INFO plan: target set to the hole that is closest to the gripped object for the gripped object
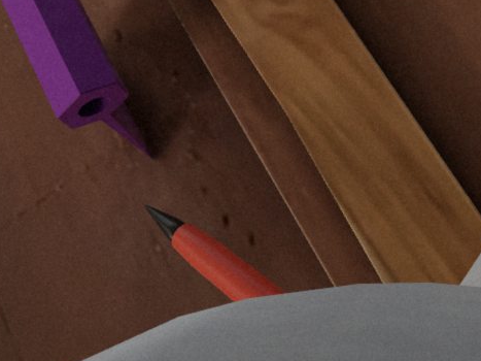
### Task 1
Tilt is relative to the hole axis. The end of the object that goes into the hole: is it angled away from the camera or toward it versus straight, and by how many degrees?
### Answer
Away from the camera, 18.3°
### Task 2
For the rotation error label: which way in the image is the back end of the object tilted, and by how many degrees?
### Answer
Right, 21.1°
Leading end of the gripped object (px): [145, 205]
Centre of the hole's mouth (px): [94, 107]
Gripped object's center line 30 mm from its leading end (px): [228, 272]
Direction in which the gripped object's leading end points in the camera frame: [-0.66, -0.47, 0.59]
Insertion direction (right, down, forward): [-0.43, -0.82, 0.37]
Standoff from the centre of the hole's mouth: 31.7 mm
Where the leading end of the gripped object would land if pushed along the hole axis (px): [96, 108]
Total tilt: 27.6 degrees
